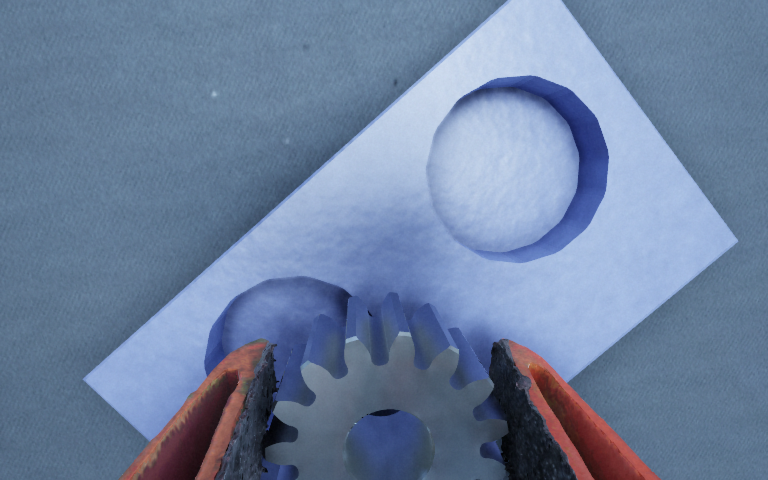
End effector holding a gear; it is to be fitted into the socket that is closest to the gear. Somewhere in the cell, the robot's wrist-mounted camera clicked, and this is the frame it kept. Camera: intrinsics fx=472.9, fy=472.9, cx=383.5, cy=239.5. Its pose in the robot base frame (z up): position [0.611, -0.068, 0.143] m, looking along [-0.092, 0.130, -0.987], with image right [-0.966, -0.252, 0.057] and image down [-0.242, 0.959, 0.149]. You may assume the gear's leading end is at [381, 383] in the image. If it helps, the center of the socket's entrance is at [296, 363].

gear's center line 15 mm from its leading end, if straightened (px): [385, 419]

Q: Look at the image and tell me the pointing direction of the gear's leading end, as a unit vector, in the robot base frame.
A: [0.00, -0.01, -1.00]
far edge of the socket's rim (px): [289, 446]
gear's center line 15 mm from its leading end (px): [385, 419]
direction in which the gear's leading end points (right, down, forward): [-0.05, -0.16, 0.99]
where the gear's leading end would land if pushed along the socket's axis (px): [379, 362]
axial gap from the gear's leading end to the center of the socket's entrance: 11.9 mm

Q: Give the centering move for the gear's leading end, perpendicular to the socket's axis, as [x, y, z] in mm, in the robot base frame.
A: [19.6, 5.0, 0.0]

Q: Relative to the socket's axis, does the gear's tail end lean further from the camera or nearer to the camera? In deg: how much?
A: 0 degrees

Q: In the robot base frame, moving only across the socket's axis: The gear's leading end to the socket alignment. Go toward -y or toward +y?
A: +y
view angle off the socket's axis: 24 degrees
